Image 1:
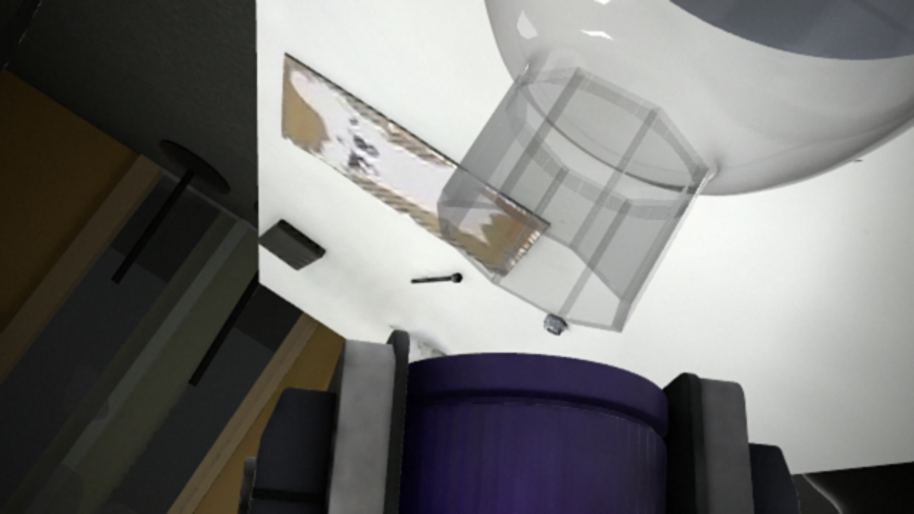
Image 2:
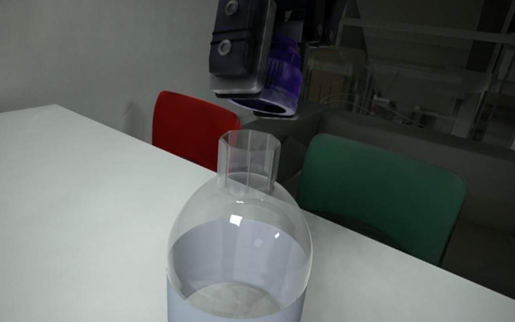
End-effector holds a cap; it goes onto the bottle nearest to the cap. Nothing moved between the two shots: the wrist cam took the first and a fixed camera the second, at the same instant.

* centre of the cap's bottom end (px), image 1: [521, 394]
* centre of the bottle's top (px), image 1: [530, 268]
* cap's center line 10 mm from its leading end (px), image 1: [517, 485]
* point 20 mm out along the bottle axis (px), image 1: [441, 413]
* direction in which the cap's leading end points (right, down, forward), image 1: [0.06, -0.92, 0.38]
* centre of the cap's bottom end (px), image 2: [258, 105]
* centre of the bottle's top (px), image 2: [250, 139]
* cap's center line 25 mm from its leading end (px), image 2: [271, 49]
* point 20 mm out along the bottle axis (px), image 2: [254, 94]
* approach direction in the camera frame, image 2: [-0.09, 0.90, 0.42]
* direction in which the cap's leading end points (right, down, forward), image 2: [-0.23, 0.97, -0.03]
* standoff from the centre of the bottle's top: 14 mm
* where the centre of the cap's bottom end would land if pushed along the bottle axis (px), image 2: [255, 135]
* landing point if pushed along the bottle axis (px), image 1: [580, 294]
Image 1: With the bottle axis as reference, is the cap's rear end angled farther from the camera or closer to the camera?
closer
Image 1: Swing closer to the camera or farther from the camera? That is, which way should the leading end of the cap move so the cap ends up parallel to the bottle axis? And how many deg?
closer, 4.7°
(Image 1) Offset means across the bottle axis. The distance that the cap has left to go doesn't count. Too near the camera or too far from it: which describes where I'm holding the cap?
Too near the camera.
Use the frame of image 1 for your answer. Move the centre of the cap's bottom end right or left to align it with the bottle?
left
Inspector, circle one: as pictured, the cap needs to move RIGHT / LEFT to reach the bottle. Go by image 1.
Left
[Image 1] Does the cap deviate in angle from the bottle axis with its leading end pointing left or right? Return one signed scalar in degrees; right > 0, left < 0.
-27.0
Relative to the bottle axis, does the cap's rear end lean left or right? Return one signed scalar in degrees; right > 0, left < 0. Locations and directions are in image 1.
27.0
